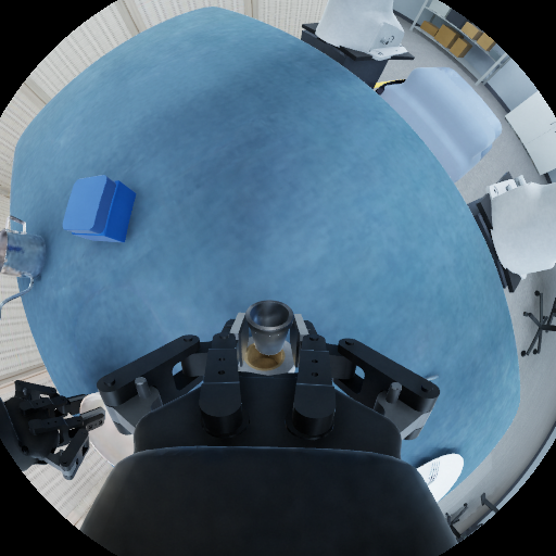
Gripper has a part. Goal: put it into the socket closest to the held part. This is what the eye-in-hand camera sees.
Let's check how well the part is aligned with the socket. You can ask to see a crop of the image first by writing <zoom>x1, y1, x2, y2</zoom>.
<zoom>230, 270, 340, 380</zoom>
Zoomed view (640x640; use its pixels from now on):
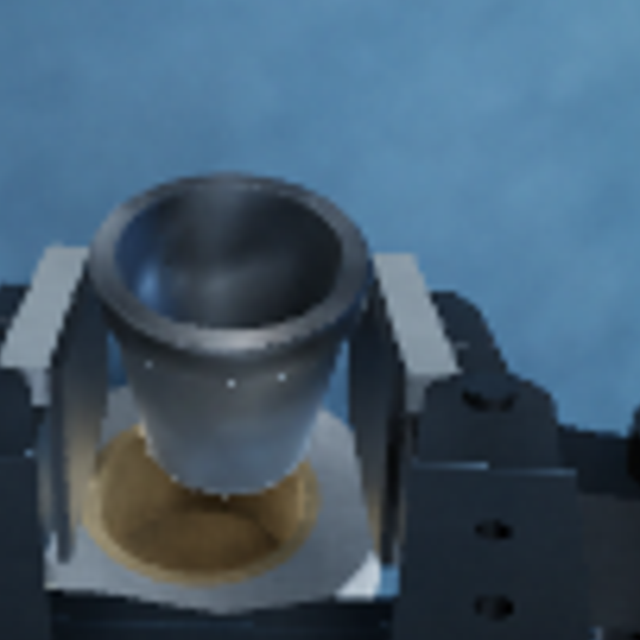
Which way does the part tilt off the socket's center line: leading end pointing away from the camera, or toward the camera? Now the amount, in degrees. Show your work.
Leading end at (227, 439)
30 mm back along its center line: (230, 260)
If it were straight, that would be at (230, 252)
The difference has a component of 7.8 px toward the camera
At about 5.21 px/mm, that's 7.8 / 5.21 = 1.5 mm
Its rear end leans asin(1.5 / 30) = 3° that way, so its leading end points away from the camera
=> away, 3 deg
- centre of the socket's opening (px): (199, 494)
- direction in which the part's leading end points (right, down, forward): [-0.03, 0.87, 0.50]
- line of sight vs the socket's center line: 43 deg
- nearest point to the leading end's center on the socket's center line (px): (199, 438)
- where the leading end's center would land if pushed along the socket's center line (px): (226, 495)
